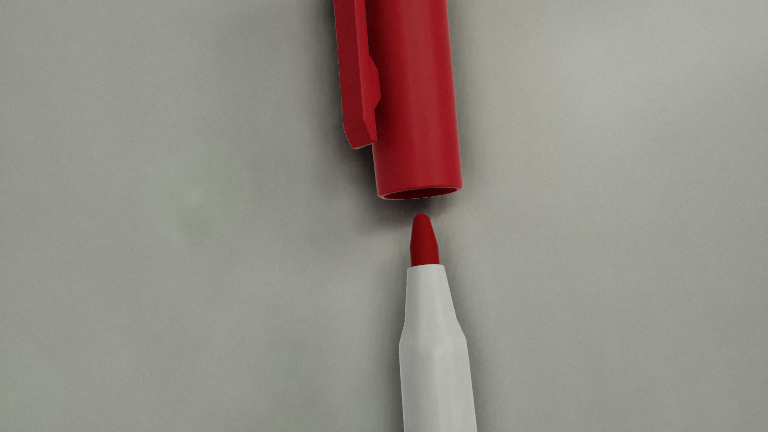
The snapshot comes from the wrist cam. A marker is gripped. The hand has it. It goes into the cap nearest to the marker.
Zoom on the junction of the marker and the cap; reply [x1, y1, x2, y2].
[230, 32, 630, 432]
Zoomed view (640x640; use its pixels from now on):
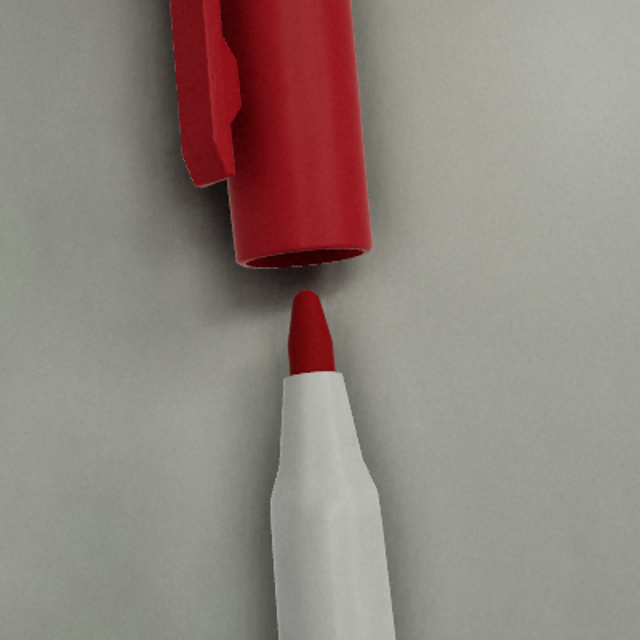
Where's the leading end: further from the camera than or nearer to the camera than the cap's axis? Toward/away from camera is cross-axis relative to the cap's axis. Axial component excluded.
Nearer
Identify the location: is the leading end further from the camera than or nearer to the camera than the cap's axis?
Nearer
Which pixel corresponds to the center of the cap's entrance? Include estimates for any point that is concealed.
(304, 258)
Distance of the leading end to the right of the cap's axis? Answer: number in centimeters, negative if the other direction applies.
0.0
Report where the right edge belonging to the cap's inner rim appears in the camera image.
(364, 252)
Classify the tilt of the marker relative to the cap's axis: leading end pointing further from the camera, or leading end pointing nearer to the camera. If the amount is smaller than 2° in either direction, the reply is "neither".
Further
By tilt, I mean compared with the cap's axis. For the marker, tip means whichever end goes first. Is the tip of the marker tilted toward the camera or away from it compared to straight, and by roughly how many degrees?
Away from the camera, 7°
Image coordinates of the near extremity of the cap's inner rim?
(304, 250)
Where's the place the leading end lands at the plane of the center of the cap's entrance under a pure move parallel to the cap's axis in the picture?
(301, 249)
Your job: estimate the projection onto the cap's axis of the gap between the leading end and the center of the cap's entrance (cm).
0.3
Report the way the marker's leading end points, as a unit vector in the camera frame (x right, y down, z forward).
[-0.08, -0.97, 0.22]
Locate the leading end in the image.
(305, 289)
